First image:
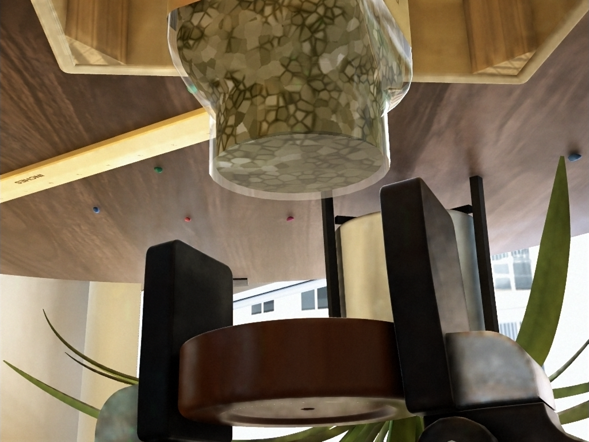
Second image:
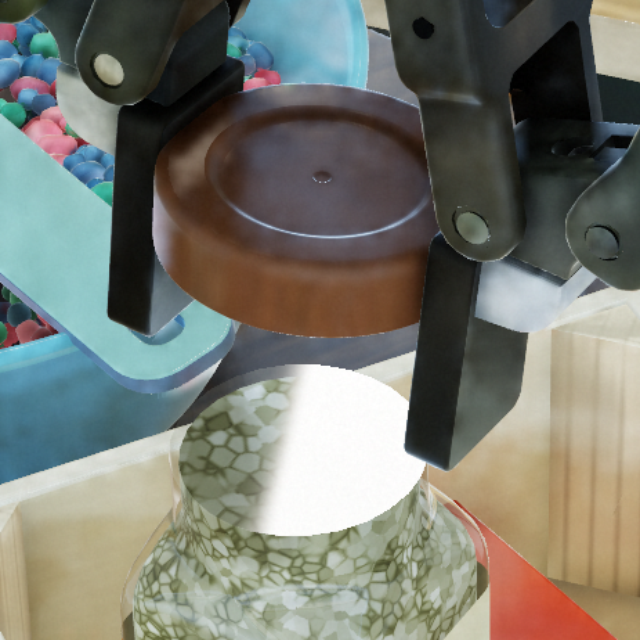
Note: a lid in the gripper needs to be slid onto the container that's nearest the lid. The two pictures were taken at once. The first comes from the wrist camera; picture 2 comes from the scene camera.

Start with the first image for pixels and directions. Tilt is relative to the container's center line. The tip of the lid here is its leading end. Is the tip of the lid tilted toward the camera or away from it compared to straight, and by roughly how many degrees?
Away from the camera, 6°
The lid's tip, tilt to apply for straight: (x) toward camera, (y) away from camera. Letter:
x
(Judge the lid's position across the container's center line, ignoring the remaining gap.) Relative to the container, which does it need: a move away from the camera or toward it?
away
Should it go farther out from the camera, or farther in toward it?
Farther out from the camera, 4 mm.
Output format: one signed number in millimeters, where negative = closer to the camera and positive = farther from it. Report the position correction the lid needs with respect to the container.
4
